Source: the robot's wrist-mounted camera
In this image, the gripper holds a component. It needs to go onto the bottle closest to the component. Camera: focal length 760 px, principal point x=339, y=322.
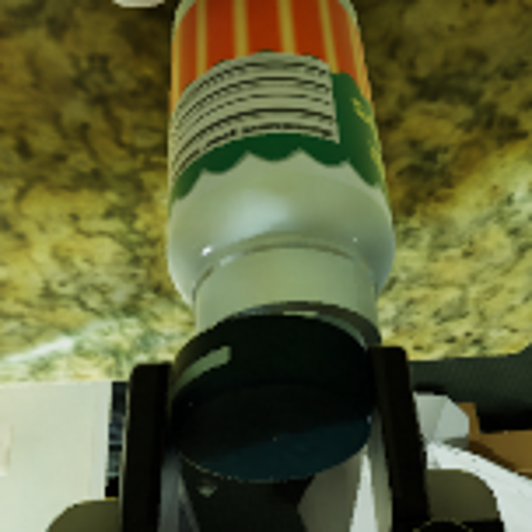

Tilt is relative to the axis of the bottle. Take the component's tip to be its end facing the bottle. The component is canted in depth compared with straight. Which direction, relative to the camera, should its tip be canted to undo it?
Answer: Toward the camera
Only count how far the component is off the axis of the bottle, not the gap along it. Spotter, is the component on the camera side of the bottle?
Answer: No
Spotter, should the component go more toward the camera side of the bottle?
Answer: Yes
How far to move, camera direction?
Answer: 2.2 mm toward the camera.
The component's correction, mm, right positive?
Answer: 4.1 mm
